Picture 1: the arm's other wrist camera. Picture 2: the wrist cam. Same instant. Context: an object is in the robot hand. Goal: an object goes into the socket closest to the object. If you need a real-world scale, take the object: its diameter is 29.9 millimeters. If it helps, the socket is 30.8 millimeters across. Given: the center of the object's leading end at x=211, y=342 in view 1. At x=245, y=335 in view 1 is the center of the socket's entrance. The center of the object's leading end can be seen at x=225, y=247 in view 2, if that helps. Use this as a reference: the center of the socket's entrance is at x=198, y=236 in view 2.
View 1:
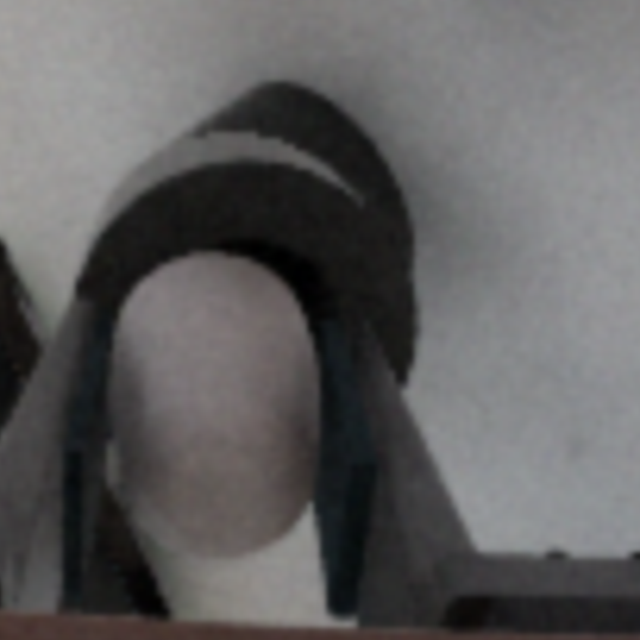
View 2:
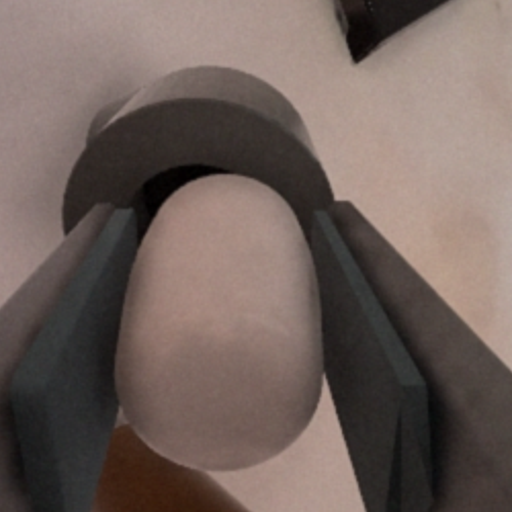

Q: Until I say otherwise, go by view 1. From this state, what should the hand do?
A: Tilt the object's tail end 3° to the right and 7° nearer to the camera, pivoting on its leading end. Shift the object 5.4 mm to the right and 1.5 mm further from the camera. Then guide it straight in.

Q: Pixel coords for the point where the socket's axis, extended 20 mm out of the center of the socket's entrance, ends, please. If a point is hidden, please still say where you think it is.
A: x=256, y=377

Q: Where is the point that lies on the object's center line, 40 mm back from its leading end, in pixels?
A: x=218, y=478

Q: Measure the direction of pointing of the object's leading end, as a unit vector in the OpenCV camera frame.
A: [0.04, -0.49, 0.87]

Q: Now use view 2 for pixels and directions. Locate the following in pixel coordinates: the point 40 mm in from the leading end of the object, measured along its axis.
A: x=218, y=381

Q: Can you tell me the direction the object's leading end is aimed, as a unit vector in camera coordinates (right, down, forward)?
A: [0.02, -0.30, 0.95]

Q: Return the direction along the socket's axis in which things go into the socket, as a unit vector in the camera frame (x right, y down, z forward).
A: [0.04, -0.42, 0.91]

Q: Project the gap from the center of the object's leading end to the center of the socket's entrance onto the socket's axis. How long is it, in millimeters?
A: 4.3 mm

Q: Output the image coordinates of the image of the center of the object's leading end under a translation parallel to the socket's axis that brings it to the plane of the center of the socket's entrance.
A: x=226, y=237

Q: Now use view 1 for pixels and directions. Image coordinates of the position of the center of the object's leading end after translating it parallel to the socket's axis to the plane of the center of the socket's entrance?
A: x=210, y=334
